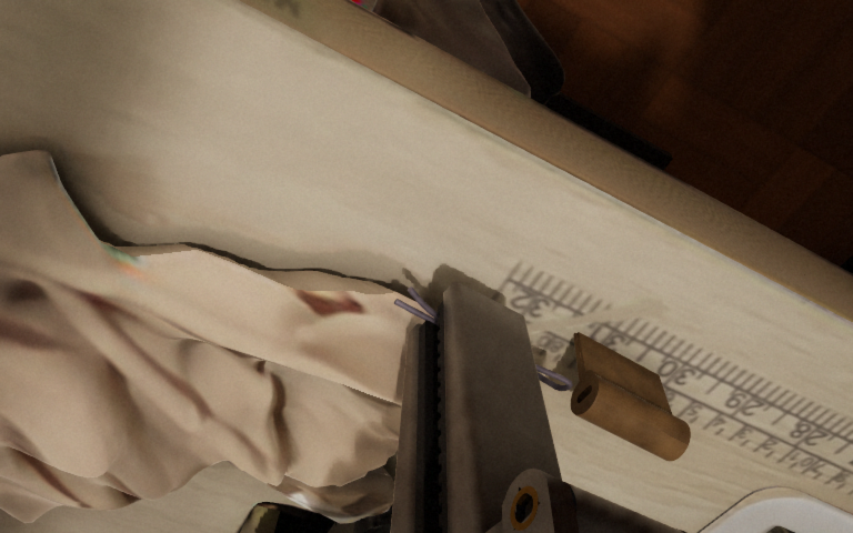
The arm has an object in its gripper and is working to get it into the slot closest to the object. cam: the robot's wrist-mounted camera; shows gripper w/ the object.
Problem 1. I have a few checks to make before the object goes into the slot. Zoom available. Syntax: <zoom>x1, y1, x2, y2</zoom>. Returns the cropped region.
<zoom>530, 330, 650, 450</zoom>
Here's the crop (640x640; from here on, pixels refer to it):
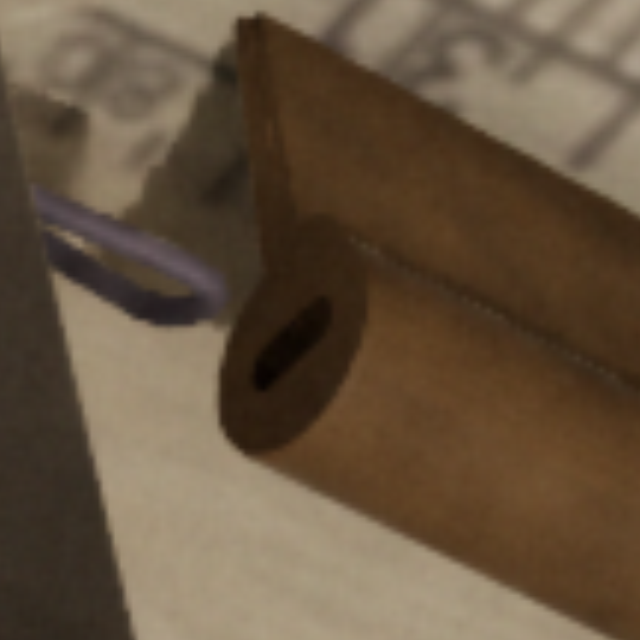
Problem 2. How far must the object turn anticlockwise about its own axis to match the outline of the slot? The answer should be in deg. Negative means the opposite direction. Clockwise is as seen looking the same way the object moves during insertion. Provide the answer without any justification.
+8
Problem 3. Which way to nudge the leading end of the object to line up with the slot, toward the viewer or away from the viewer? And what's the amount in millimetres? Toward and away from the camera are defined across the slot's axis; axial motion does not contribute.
1.8 mm away
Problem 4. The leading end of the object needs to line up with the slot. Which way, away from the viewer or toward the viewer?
away
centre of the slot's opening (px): (291, 343)
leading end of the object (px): (216, 312)
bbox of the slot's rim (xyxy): [251, 295, 331, 391]
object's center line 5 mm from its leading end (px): (131, 268)
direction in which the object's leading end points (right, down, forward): [0.85, 0.46, 0.24]
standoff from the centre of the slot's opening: 5.4 mm
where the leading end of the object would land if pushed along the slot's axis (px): (306, 358)
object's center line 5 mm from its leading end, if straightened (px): (131, 268)
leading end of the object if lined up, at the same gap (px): (202, 298)
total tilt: 1 degree
